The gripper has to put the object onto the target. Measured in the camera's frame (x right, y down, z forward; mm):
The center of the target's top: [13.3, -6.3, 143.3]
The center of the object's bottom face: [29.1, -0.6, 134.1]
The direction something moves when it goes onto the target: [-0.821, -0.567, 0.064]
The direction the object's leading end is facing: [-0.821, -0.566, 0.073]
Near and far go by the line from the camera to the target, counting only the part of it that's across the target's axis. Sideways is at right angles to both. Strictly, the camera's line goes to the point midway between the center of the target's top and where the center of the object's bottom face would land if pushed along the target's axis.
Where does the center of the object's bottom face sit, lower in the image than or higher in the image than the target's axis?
Higher

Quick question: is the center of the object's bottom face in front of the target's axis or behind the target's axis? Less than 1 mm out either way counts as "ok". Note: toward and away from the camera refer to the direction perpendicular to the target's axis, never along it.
In front

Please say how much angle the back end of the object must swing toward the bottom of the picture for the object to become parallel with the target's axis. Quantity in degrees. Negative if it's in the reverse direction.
+0.1
